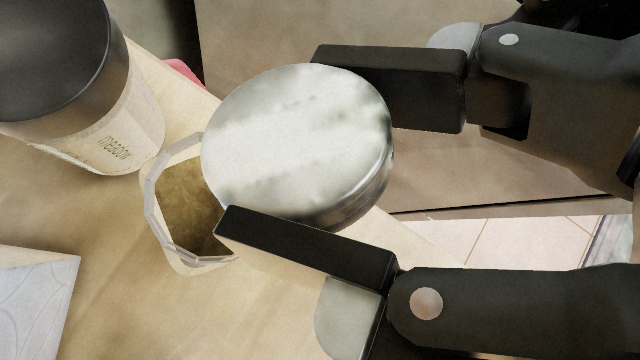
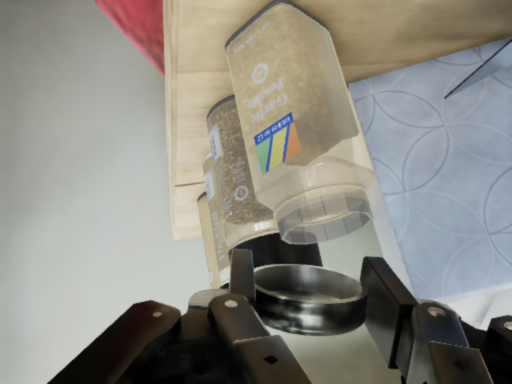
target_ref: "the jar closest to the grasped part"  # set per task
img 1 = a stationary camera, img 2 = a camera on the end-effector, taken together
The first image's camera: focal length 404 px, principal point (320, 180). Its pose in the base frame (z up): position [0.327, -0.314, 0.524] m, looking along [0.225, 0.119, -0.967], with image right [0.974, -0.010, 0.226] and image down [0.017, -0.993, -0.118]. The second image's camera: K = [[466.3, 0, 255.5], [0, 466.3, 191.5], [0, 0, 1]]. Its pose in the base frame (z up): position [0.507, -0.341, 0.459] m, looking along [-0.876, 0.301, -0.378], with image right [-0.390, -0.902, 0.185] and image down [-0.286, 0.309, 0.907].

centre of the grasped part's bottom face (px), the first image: (302, 158)
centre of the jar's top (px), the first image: (214, 195)
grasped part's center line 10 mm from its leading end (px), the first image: (293, 133)
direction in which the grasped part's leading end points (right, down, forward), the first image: [0.16, 0.51, 0.84]
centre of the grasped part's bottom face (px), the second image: (306, 281)
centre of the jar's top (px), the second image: (326, 229)
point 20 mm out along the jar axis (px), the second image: (339, 276)
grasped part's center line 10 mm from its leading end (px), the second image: (303, 307)
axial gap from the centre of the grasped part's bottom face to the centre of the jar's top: 0.0223 m
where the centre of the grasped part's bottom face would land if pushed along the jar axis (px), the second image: (293, 222)
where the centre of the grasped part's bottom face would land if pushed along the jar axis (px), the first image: (288, 171)
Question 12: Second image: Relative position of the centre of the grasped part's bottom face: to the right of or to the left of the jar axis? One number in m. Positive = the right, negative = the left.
-0.0122
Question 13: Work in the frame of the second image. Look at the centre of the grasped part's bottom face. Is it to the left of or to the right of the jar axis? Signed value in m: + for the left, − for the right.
0.0122
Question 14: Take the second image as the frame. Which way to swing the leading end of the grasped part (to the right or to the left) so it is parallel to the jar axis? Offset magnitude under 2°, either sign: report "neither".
left
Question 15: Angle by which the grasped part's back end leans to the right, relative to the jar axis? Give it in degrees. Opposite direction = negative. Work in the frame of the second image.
-19
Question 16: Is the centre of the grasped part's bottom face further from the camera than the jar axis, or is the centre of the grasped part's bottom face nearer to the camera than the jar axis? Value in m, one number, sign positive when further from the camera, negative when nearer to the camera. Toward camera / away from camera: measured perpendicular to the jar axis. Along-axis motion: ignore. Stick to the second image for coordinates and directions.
-0.0189
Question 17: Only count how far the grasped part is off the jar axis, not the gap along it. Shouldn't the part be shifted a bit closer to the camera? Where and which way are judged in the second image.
No
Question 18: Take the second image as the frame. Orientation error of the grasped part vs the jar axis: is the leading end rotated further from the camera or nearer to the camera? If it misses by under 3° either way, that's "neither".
nearer
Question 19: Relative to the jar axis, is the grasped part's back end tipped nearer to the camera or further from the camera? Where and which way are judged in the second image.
further
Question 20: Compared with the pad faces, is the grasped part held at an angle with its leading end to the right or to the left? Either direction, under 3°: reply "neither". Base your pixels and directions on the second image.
neither
